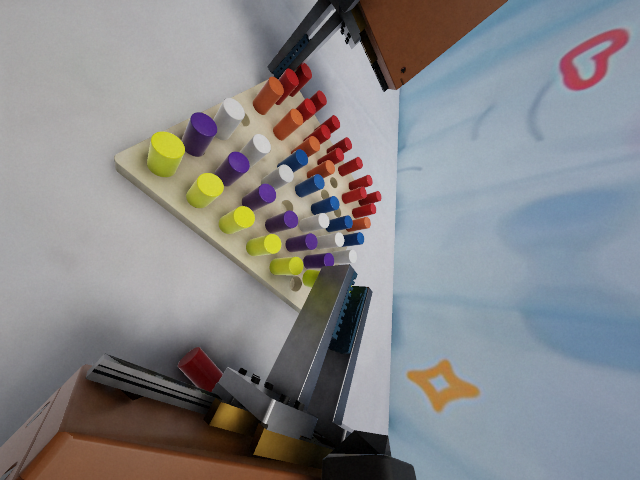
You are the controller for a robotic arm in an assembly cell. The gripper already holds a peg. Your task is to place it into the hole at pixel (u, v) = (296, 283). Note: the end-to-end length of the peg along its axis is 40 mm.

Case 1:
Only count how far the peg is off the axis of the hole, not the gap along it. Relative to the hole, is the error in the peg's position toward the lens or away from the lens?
Toward the lens
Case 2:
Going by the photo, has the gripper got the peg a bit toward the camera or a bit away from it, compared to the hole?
A bit toward the camera, 8 mm.
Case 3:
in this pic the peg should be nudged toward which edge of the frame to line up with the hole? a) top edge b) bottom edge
b
